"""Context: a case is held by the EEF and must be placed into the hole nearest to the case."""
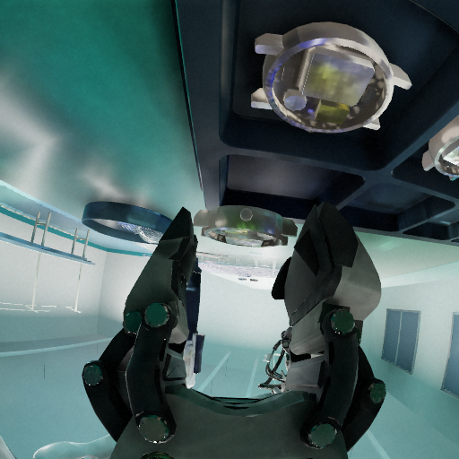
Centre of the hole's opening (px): [282, 195]
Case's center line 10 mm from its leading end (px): [244, 239]
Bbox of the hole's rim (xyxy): [220, 153, 370, 221]
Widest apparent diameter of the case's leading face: 80 px
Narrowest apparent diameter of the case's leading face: 24 px
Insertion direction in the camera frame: [0.11, -0.96, 0.25]
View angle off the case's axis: 73°
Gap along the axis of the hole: 15 mm
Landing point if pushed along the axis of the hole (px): [249, 187]

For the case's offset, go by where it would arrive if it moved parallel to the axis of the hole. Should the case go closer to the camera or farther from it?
Farther

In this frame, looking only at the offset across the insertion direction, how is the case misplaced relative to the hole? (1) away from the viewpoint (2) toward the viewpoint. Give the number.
2

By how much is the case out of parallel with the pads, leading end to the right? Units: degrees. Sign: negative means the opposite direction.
3

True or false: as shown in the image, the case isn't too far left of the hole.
False
